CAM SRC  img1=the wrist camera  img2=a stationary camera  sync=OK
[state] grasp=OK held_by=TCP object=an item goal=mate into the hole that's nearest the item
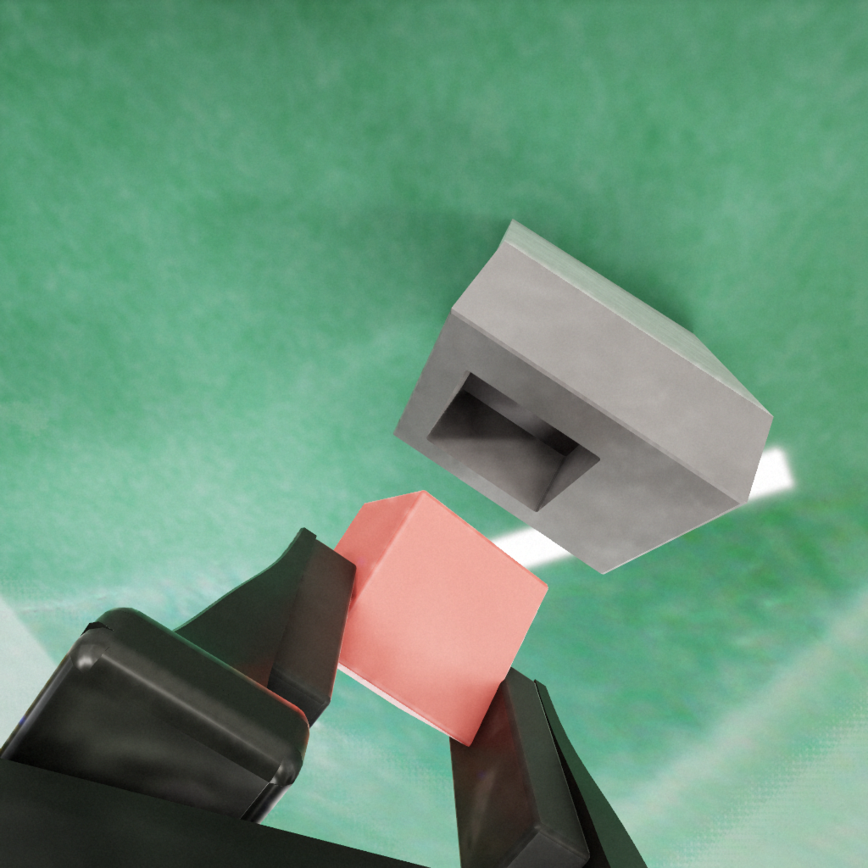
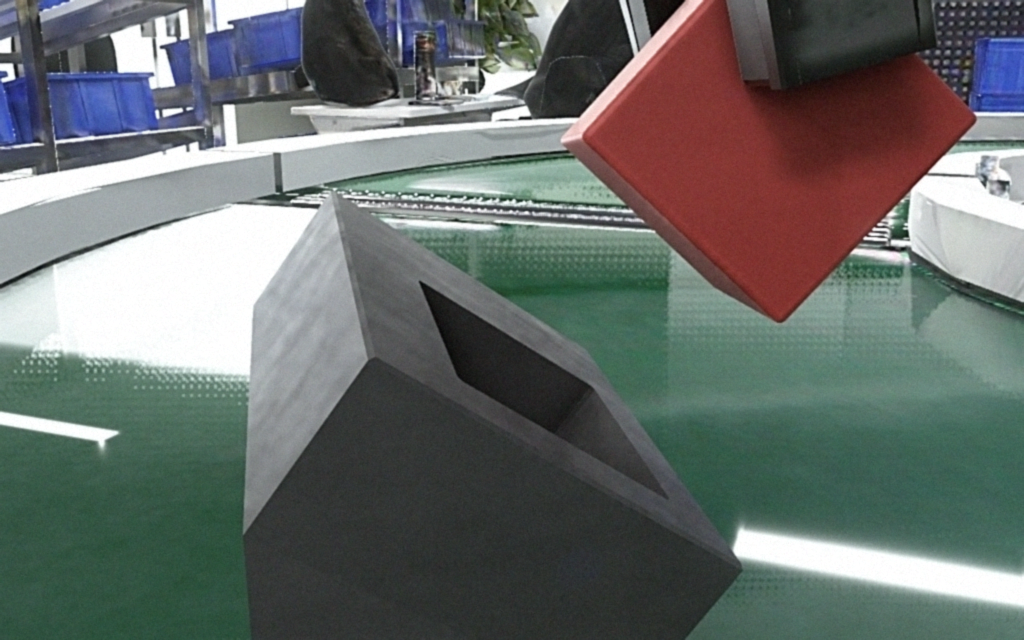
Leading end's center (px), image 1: (450,540)
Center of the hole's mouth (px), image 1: (504,447)
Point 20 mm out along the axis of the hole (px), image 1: (467,509)
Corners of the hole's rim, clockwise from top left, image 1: (466,369), (601,459), (536,512), (425,438)
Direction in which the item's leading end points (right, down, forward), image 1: [0.49, -0.78, 0.39]
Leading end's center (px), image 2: (657,224)
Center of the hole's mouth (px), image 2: (536,383)
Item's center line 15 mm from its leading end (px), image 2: (731,145)
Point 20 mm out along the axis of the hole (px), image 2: (618,275)
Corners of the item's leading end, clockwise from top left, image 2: (557,141), (579,136), (782,327), (716,290)
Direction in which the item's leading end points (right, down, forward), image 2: [-0.67, 0.73, 0.10]
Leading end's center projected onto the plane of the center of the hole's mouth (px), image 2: (537,383)
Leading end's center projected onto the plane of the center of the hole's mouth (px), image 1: (505,449)

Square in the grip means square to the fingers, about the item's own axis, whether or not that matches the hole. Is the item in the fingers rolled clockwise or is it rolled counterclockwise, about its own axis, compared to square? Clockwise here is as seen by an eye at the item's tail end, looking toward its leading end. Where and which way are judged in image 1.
Clockwise

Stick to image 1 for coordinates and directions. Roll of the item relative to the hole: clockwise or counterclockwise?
Clockwise

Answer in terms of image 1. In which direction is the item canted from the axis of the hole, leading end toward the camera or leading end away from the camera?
Toward

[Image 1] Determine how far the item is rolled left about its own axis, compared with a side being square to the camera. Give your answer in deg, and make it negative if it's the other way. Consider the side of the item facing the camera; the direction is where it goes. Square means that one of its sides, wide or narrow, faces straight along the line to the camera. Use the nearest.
-23

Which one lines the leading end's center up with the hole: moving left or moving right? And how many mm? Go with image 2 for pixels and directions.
0 mm
